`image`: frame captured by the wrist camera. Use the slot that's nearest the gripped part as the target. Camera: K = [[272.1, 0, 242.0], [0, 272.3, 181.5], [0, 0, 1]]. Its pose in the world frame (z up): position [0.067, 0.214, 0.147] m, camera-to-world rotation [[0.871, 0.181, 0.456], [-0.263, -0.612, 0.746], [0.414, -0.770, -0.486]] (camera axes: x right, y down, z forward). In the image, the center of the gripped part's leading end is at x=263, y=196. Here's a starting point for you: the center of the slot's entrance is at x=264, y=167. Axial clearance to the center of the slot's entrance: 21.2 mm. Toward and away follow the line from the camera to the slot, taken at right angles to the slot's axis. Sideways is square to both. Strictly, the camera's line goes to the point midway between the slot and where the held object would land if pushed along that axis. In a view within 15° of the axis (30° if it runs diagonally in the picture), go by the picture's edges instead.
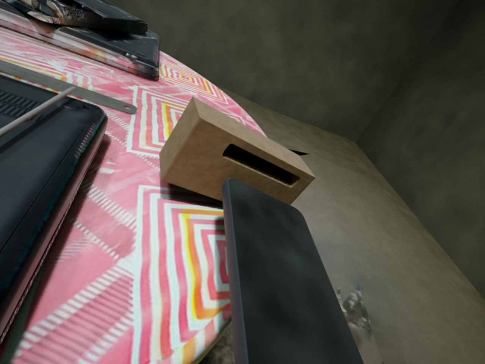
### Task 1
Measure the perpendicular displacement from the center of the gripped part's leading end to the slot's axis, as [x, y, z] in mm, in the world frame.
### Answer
[1.7, 0.0, 13.7]

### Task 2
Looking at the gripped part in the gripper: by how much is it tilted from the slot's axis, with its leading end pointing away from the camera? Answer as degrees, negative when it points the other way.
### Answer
7

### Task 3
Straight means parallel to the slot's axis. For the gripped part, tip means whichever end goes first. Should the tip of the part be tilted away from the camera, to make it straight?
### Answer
No

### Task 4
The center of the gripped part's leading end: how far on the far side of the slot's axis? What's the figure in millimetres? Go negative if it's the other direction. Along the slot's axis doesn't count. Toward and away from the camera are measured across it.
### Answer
7.7

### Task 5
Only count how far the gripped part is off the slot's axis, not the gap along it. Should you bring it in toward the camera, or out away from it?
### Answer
In toward the camera

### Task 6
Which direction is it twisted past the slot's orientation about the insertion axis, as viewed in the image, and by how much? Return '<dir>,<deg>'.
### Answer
counterclockwise,2

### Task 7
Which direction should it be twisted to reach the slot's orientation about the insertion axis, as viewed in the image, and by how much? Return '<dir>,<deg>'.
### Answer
clockwise,2

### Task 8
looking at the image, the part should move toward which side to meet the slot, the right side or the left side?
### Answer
the right side

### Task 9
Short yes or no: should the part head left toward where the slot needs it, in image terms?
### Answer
No

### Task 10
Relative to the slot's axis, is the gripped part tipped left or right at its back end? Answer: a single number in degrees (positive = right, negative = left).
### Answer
-7

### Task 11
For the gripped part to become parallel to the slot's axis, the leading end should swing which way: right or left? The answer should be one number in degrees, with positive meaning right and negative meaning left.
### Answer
-7

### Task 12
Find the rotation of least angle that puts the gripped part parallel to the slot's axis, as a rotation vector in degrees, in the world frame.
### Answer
[-1, 0, 10]

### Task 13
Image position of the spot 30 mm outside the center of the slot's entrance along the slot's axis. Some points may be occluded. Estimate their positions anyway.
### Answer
x=277, y=190

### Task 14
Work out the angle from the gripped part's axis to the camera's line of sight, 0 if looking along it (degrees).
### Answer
40

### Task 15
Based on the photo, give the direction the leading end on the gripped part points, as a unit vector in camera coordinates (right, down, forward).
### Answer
[-0.10, -0.58, 0.80]

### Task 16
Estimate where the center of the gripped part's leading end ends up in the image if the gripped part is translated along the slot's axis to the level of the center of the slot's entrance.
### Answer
x=255, y=180
